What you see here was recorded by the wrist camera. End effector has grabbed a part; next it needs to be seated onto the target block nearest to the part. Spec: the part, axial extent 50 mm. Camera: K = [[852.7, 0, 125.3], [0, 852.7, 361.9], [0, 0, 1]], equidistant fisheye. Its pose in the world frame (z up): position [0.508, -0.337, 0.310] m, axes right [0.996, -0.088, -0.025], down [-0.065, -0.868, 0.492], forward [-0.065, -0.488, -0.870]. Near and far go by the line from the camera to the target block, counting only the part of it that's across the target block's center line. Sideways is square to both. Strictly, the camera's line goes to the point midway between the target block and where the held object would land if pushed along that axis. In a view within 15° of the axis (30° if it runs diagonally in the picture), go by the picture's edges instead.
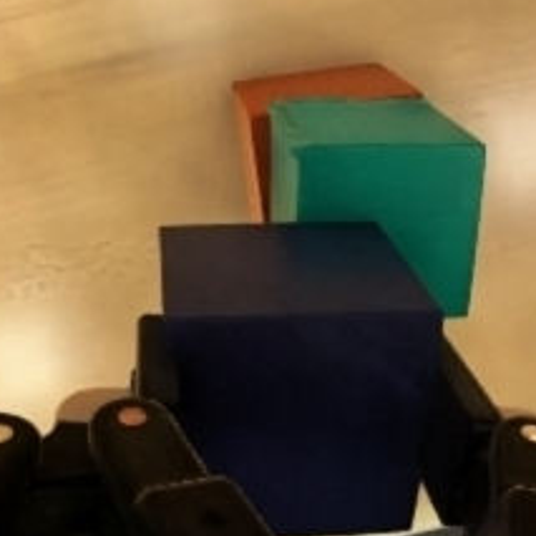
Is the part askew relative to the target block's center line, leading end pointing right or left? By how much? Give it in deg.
left, 1°
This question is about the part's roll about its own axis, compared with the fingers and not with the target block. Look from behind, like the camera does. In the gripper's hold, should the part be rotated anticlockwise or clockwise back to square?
It should be rotated clockwise by 6 degrees.
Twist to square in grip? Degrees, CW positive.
+6°
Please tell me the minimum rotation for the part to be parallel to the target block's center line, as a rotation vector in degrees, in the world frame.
[1, 0, 0]
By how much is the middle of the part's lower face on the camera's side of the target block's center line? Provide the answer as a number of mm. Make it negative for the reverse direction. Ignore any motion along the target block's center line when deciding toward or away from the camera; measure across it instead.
-6.2
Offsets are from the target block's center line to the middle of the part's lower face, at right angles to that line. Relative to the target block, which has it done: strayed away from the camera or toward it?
away
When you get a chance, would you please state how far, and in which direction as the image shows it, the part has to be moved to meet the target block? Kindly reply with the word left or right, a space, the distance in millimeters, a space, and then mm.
right 33.7 mm
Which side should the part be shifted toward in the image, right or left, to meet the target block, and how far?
Right, 33.7 mm
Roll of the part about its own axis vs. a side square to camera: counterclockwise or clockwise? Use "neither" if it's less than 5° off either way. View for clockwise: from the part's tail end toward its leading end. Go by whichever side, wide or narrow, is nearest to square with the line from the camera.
clockwise
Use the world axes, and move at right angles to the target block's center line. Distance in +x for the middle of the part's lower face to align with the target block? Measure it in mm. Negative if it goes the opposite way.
+28.5
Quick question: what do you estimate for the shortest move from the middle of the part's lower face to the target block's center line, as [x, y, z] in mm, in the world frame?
[28.5, 19.1, 0.0]
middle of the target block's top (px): [386, 236]
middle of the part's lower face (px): [268, 321]
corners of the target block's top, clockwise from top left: [290, 144], [488, 143], [469, 319], [287, 326]
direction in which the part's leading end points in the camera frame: [0.02, -0.47, 0.88]
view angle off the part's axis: 26°
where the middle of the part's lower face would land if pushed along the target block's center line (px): [266, 317]
